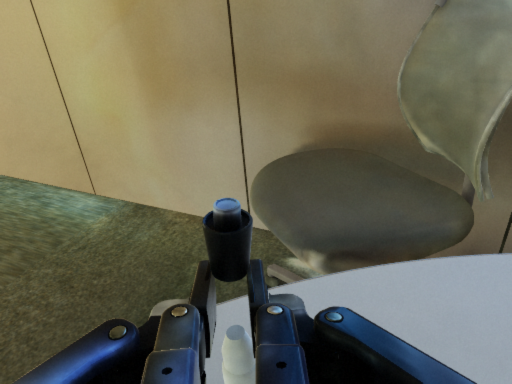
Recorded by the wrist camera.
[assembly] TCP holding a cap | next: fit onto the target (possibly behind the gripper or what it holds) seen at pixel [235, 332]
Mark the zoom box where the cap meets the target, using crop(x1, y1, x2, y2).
crop(180, 180, 370, 370)
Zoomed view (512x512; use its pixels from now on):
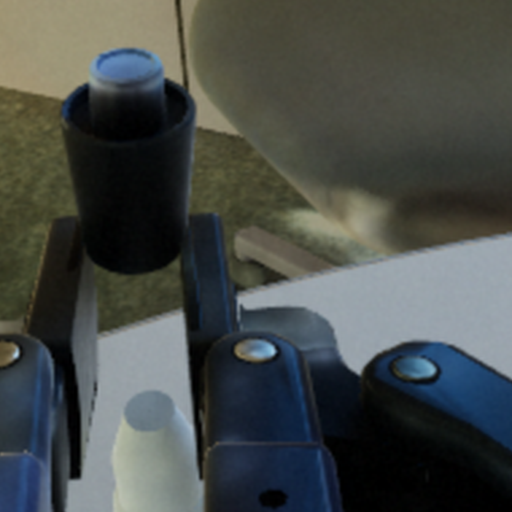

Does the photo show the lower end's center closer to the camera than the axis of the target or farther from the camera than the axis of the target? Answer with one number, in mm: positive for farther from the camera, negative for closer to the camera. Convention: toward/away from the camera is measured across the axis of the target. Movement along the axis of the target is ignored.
+7.1

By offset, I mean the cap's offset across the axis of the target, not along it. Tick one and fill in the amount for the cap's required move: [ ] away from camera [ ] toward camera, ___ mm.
Toward camera, 7.1 mm

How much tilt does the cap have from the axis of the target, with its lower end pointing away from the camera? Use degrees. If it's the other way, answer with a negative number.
-2

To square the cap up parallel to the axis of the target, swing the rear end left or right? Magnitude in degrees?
Left, 4°

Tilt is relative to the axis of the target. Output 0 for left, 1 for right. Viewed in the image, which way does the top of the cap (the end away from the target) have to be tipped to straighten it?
0

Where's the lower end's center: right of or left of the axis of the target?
Right
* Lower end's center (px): [135, 241]
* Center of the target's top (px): [149, 410]
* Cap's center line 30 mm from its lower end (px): [126, 67]
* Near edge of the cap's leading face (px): [140, 275]
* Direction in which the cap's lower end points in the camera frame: [0.01, 0.88, 0.47]
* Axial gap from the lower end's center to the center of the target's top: 28.7 mm
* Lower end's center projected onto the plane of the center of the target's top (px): [154, 374]
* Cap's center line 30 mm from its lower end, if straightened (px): [110, 73]
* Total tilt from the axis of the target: 5°
